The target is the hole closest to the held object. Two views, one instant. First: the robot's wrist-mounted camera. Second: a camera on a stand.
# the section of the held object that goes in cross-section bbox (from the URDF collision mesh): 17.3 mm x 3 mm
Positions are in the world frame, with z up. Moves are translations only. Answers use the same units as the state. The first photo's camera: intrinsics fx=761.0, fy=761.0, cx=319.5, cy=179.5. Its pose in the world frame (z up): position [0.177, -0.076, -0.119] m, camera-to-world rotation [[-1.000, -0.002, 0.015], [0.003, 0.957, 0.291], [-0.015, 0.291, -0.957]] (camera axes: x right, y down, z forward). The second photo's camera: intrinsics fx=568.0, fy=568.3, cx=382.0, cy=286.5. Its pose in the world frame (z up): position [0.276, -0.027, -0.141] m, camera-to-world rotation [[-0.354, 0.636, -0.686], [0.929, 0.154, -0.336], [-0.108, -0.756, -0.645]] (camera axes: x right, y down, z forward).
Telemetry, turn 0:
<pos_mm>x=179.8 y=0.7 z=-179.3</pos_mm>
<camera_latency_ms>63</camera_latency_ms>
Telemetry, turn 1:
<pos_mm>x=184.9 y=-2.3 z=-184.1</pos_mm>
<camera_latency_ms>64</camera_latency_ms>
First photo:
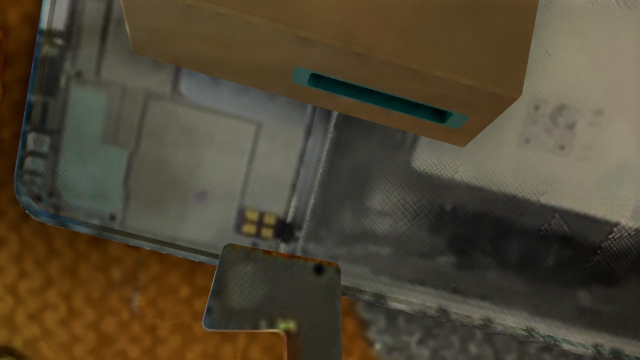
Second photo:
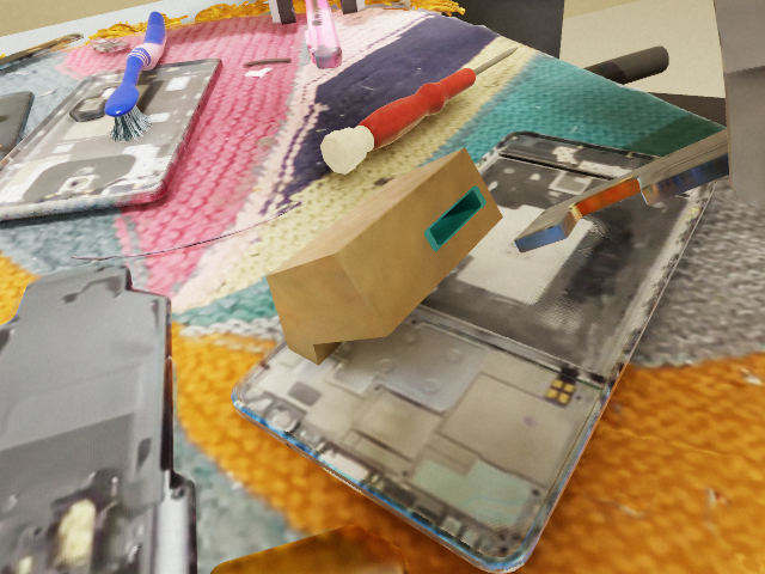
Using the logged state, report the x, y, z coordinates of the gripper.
x=184.9 y=-2.3 z=-184.1
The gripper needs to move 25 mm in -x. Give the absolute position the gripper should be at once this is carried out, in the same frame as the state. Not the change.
x=159.9 y=-2.3 z=-184.1
